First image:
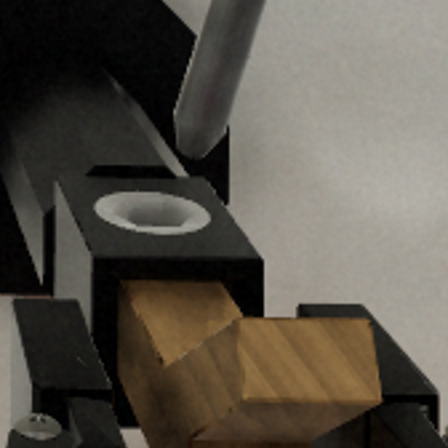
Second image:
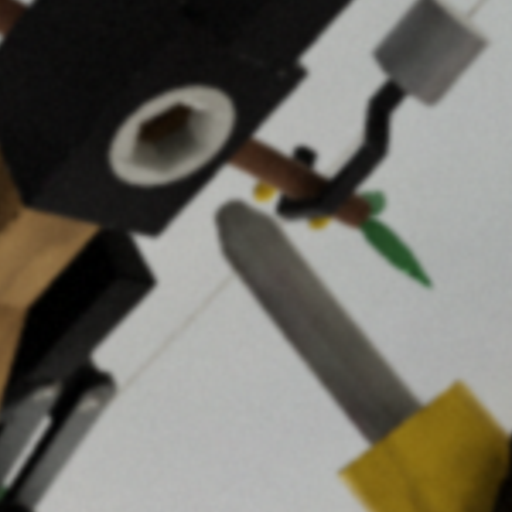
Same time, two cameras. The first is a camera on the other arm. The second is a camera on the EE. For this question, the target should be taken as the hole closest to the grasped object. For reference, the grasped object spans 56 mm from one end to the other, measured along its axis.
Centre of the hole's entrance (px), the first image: (151,212)
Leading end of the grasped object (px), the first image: (189,154)
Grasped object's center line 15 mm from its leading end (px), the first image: (225,39)
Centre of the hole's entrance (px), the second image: (173,137)
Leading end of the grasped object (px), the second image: (225,206)
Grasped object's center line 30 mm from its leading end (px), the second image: (410,440)
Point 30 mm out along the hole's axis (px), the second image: (321,371)
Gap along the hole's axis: 8 mm
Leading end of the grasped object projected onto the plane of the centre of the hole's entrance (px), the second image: (193,154)
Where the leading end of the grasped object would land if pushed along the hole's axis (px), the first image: (188,216)
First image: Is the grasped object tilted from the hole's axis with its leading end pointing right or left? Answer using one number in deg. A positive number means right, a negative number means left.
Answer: -16
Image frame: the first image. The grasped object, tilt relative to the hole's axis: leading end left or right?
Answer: Left
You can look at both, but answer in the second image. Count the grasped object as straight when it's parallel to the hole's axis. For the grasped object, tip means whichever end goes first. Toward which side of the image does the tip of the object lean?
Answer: Left
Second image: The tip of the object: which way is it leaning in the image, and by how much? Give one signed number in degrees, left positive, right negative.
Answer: 4°
